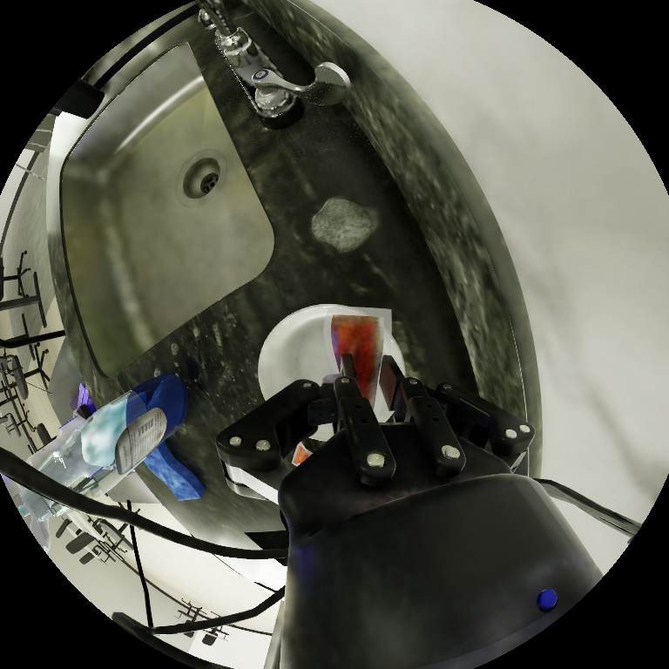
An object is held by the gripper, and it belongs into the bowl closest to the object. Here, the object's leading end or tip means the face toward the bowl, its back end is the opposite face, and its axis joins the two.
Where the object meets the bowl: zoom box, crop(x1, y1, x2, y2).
crop(180, 190, 470, 480)
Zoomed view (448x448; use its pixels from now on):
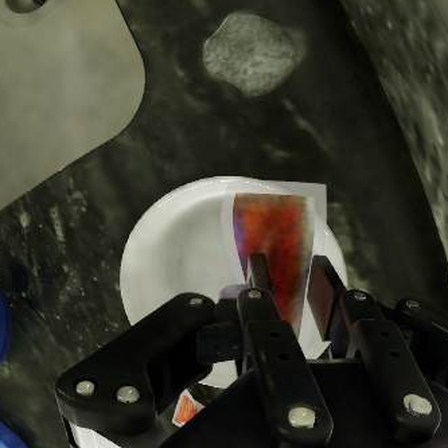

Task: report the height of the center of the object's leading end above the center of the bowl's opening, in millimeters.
14.5

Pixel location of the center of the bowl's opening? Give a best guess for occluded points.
(230,294)

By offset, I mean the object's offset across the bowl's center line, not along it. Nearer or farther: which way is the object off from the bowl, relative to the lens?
Nearer

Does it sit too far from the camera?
No.

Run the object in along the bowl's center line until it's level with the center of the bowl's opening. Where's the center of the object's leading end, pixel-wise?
(265,273)

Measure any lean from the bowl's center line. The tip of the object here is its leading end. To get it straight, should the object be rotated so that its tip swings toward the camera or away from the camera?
Toward the camera

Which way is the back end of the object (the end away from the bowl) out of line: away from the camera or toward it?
Toward it

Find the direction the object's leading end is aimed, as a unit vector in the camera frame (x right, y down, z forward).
[-0.03, -0.12, 0.99]

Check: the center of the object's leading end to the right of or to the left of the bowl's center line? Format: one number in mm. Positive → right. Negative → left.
15.4

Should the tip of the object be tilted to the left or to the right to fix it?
The tip should be tilted to the right.

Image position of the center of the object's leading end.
(265,283)

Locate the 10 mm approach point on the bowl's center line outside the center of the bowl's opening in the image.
(228,302)

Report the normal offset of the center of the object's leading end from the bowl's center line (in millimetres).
21.1
